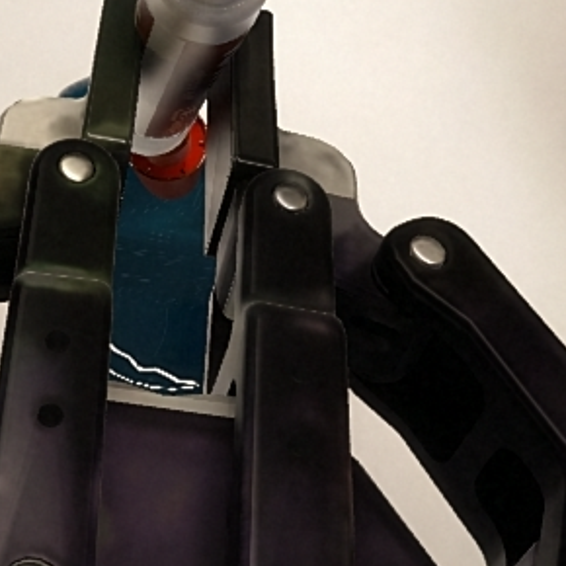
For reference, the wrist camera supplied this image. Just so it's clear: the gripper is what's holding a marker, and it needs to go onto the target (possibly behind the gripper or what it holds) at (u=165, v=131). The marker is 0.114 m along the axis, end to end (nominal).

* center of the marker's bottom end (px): (149,114)
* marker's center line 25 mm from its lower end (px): (161,85)
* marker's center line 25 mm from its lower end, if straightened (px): (142,68)

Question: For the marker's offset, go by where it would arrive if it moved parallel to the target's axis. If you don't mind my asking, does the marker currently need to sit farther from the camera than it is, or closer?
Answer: closer

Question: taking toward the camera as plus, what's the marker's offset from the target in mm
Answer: -4 mm

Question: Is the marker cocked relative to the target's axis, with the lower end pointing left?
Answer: yes

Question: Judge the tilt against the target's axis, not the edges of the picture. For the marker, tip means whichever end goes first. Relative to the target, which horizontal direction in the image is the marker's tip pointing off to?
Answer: Left

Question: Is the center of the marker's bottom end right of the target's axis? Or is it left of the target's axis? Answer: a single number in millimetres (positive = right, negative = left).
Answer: -3

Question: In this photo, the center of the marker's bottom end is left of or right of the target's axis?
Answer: left

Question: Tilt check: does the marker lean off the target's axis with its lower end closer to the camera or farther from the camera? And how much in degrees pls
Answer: 8.6° farther

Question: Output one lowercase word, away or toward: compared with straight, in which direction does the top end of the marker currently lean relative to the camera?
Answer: toward
